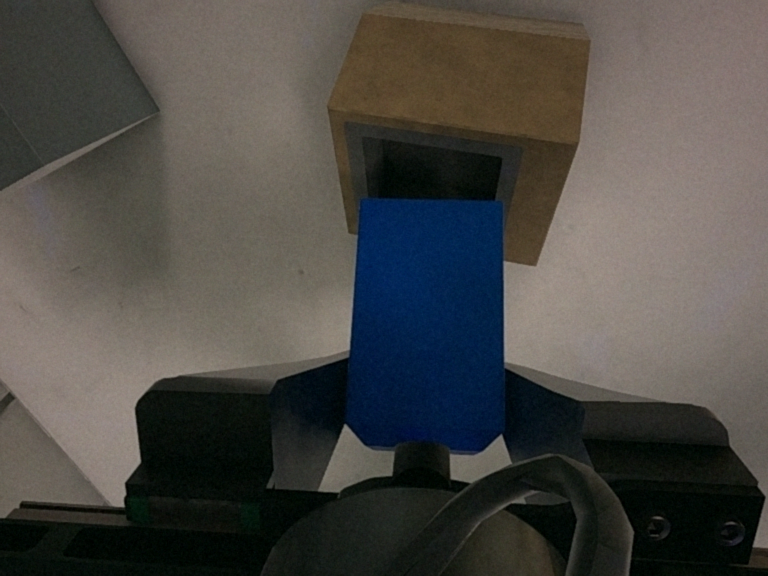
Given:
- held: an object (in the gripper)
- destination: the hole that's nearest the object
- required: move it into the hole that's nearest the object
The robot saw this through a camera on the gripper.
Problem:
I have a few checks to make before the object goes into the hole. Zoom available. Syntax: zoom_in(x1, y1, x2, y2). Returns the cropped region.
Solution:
zoom_in(200, 20, 670, 490)
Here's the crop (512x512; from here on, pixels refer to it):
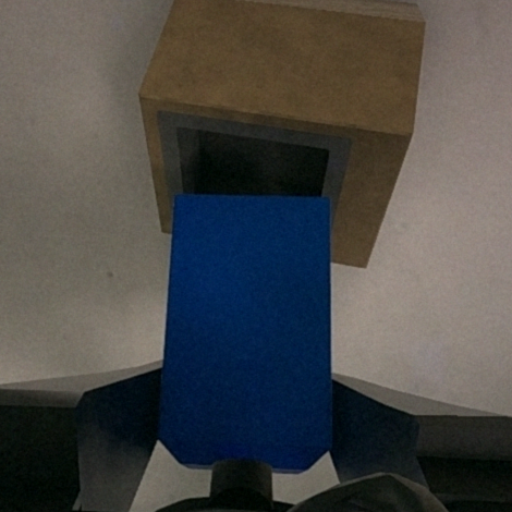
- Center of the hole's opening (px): [249, 187]
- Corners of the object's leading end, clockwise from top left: [173, 193], [330, 196], [314, 253], [187, 250]
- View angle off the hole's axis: 53 degrees
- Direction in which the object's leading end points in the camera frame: [0.05, -0.95, 0.30]
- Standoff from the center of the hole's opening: 12 mm
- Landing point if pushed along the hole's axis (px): [257, 197]

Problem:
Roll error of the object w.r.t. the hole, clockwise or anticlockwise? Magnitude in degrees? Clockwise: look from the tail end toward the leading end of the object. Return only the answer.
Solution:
0 degrees

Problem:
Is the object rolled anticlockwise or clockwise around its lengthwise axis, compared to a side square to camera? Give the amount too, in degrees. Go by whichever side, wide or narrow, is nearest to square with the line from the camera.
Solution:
0 degrees

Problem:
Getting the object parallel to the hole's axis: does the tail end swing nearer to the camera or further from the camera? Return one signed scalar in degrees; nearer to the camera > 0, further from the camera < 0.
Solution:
10

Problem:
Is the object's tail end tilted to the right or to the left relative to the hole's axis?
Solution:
Right

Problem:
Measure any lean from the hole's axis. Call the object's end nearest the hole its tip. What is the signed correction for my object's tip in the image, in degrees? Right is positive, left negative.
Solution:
11°

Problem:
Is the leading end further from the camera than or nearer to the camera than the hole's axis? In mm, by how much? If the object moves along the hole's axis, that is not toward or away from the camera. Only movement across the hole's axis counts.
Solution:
Further, 4 mm

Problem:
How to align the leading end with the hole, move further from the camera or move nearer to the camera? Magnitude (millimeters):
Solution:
Nearer, 4 mm
